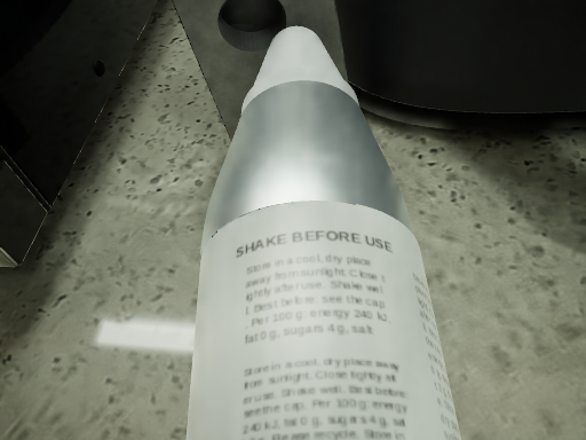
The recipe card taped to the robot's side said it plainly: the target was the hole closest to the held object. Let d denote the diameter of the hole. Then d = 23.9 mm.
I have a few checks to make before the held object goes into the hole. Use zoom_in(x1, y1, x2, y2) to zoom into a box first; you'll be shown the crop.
zoom_in(170, 0, 440, 270)
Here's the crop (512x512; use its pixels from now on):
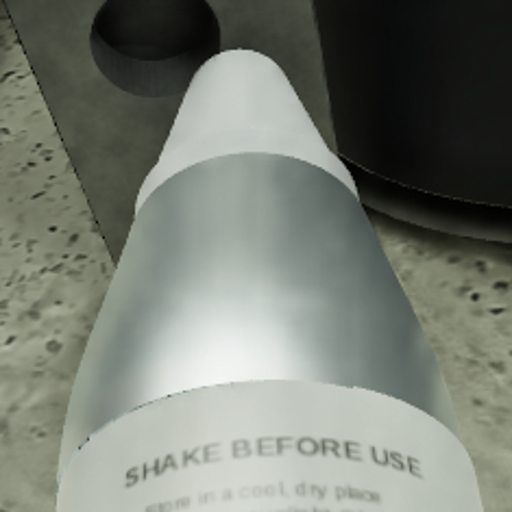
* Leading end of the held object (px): [238, 85]
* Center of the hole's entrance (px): [155, 41]
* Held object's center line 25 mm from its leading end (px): [243, 172]
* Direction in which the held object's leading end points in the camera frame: [-0.03, -0.79, 0.61]
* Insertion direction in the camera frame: [-0.10, -0.79, 0.61]
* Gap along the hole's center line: 5.8 mm
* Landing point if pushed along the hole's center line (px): [234, 67]
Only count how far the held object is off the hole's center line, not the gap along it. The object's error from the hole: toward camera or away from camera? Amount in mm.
Away from camera, 7.7 mm.
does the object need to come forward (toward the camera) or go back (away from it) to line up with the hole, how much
forward, 7.7 mm
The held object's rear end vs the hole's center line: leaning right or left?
Left
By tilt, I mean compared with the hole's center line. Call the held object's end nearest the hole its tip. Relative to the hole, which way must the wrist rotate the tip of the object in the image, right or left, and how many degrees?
Left, 4 degrees
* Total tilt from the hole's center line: 4°
